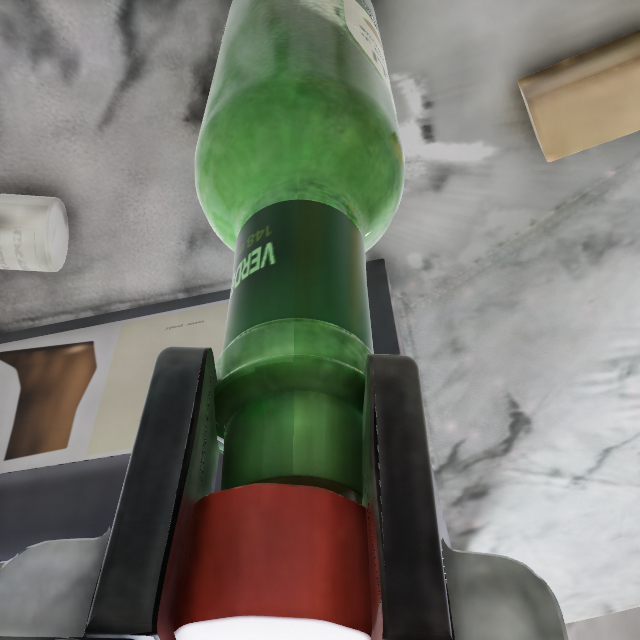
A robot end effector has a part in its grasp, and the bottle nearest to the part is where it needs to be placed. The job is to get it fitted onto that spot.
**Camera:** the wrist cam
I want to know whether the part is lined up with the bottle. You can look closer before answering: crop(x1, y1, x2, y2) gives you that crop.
crop(120, 310, 450, 640)
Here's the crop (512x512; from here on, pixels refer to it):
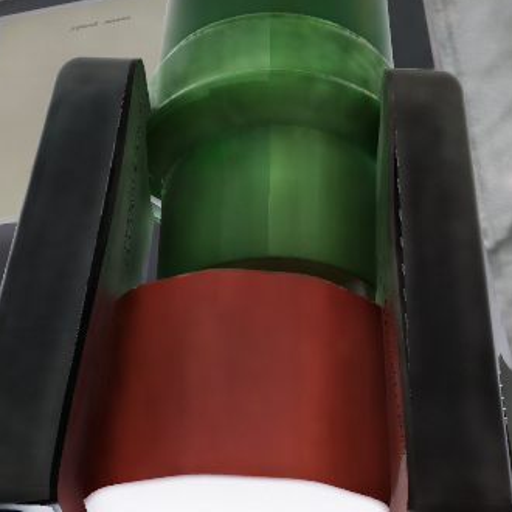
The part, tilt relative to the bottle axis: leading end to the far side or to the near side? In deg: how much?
6° to the near side
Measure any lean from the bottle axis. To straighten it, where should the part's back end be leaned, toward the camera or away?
It should be leaned toward the camera.
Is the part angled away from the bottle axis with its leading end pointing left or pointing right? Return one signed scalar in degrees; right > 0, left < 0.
+1
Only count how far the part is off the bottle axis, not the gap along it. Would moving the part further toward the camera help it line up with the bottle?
No
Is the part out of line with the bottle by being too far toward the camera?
Yes
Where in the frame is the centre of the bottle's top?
[272, 322]
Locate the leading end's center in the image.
[249, 331]
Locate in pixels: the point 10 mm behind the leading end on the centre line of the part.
[242, 459]
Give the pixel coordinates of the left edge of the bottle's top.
[151, 320]
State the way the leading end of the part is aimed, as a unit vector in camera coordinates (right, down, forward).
[0.01, -0.76, 0.65]
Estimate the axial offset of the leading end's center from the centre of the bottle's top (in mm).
2.4
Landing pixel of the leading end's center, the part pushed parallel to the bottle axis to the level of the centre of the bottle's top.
[250, 304]
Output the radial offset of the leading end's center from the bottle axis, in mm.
3.6
